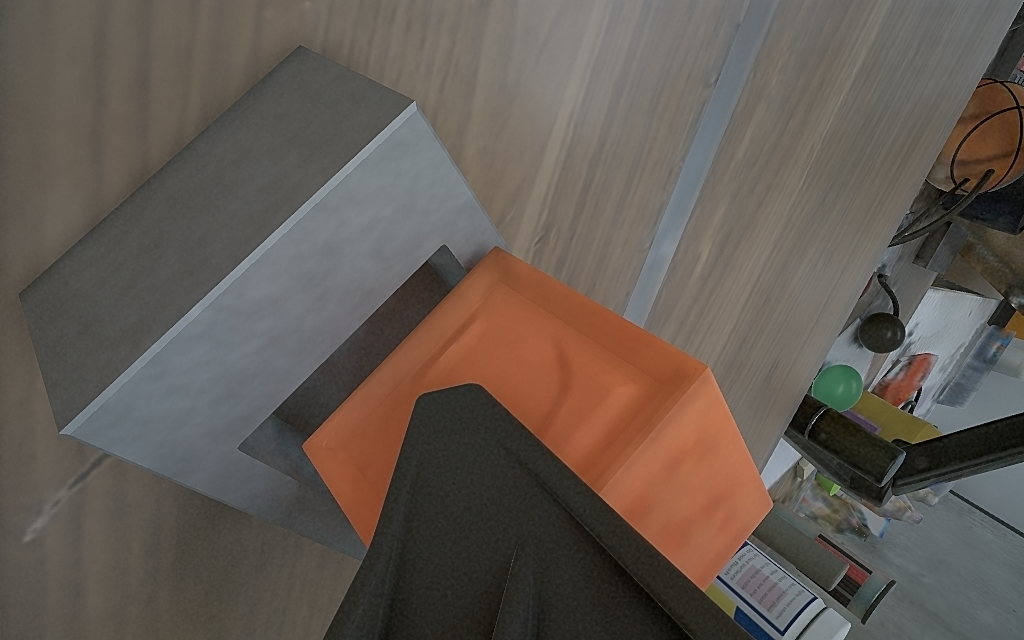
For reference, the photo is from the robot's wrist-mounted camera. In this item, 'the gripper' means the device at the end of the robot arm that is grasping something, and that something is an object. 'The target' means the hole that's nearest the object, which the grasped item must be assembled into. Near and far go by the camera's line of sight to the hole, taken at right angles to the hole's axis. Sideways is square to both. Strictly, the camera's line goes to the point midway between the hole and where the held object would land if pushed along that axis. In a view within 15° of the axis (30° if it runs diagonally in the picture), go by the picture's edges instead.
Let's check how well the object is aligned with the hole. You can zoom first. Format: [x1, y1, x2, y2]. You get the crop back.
[0, 80, 560, 640]
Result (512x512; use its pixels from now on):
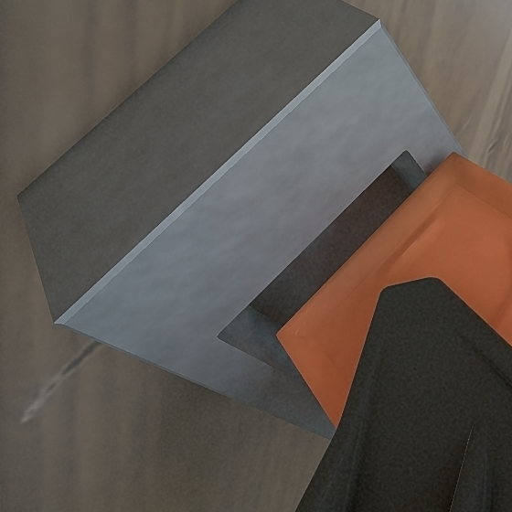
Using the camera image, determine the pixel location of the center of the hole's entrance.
(379, 295)
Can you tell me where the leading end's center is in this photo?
(429, 299)
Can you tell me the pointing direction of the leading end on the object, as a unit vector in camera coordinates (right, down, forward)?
[-0.58, -0.40, 0.71]
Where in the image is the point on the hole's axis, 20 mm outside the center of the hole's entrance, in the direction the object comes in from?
(426, 345)
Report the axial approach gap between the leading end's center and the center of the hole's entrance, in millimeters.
8.6
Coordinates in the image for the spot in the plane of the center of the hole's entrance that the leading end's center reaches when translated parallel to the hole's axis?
(409, 280)
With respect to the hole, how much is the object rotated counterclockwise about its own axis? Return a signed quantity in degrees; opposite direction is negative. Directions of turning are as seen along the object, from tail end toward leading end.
0.4
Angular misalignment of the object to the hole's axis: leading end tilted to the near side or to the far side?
Far side
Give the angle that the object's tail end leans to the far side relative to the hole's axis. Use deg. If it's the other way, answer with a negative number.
-6.1
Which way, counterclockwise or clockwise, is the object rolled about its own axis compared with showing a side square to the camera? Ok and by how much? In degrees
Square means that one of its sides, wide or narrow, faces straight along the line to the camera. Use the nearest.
0.3° clockwise
